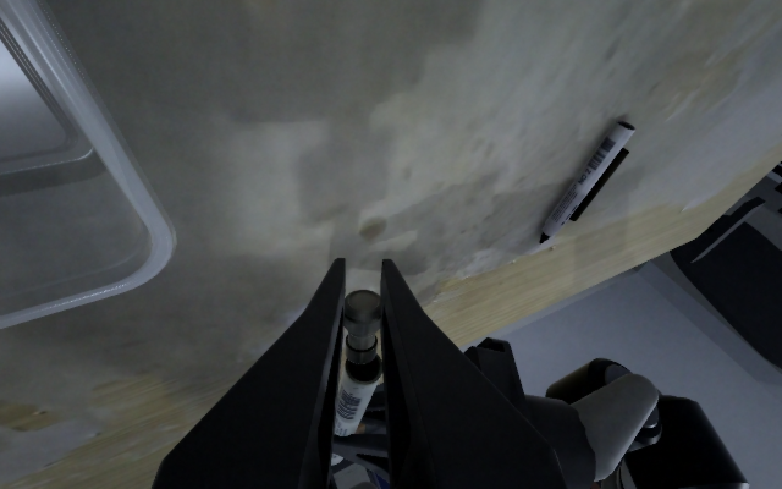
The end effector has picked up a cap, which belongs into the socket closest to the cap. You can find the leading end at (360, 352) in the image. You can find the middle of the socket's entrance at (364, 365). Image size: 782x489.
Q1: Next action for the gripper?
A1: Tilt the cap's rear end 11° right and 13° to the near side, pivoting on its leading end. Shift the cap 0.0029 m right and 0.0013 m to the near side. Then slide it straight in.
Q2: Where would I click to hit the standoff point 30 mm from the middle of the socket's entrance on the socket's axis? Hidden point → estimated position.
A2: (379, 323)
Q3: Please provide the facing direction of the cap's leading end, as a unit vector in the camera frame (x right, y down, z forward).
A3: [-0.08, 0.86, 0.51]
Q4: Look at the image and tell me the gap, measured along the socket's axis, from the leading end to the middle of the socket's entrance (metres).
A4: 0.0060 m
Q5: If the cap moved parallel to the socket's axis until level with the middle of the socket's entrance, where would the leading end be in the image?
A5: (358, 359)
